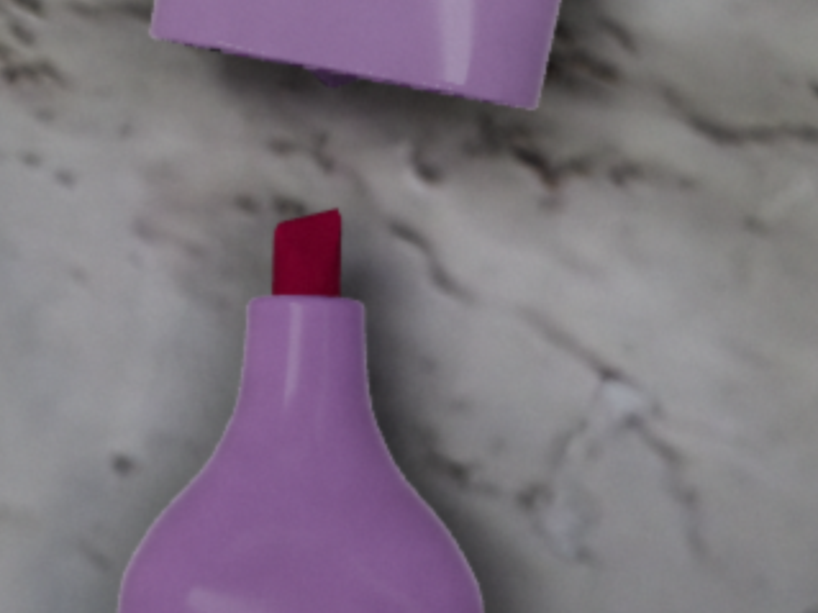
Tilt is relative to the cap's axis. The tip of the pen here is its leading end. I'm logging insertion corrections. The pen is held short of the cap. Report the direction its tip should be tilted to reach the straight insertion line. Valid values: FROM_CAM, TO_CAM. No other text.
TO_CAM
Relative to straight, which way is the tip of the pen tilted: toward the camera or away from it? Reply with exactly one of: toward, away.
away
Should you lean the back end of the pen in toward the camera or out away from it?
away
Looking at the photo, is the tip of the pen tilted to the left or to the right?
To the left.
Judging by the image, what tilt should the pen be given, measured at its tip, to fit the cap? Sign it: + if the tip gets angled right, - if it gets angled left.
10°
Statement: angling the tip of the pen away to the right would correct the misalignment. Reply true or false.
true
